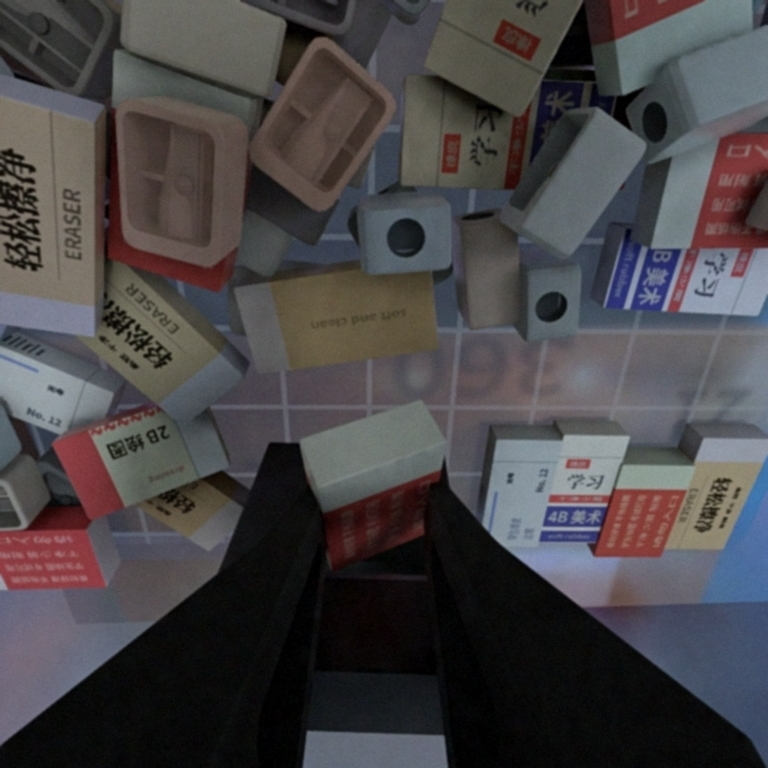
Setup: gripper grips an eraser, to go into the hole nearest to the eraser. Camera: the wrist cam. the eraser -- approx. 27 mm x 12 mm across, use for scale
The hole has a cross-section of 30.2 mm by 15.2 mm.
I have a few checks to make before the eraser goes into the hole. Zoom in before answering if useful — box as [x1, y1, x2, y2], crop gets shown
[240, 330, 540, 630]
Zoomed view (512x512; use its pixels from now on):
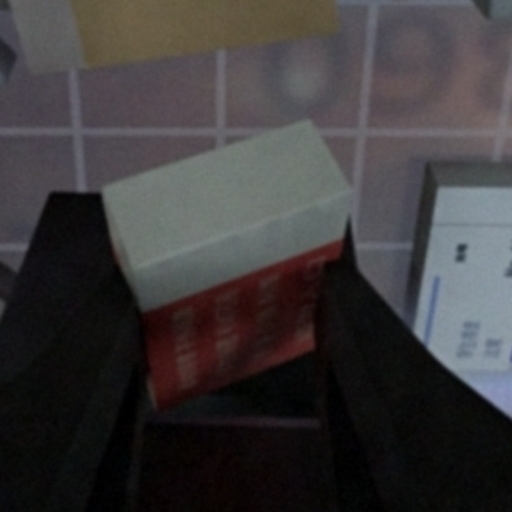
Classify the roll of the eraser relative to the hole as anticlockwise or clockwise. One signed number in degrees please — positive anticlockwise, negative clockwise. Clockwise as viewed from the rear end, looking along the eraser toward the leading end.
24
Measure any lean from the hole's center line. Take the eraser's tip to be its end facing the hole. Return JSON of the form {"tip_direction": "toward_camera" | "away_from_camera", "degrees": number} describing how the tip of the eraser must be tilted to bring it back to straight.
{"tip_direction": "toward_camera", "degrees": 23}
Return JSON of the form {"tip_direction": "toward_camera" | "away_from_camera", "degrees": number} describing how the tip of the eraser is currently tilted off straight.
{"tip_direction": "away_from_camera", "degrees": 23}
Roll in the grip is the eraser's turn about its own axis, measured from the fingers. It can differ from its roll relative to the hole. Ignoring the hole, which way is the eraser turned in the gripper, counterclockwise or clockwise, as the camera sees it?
It's turned counterclockwise in the gripper.
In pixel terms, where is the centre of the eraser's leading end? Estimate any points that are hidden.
[227, 345]
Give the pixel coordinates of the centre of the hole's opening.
[227, 377]
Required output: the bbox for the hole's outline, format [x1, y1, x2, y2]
[125, 340, 326, 419]
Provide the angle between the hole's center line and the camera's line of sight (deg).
45°
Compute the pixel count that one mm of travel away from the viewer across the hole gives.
4.7
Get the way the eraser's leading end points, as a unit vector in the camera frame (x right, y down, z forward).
[-0.02, 0.64, 0.77]
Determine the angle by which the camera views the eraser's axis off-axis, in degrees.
23°
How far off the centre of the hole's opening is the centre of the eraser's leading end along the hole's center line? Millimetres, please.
7.0 mm
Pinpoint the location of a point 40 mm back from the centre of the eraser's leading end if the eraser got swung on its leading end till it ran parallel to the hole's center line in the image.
[232, 117]
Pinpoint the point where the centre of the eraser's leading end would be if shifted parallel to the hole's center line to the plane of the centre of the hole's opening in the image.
[226, 378]
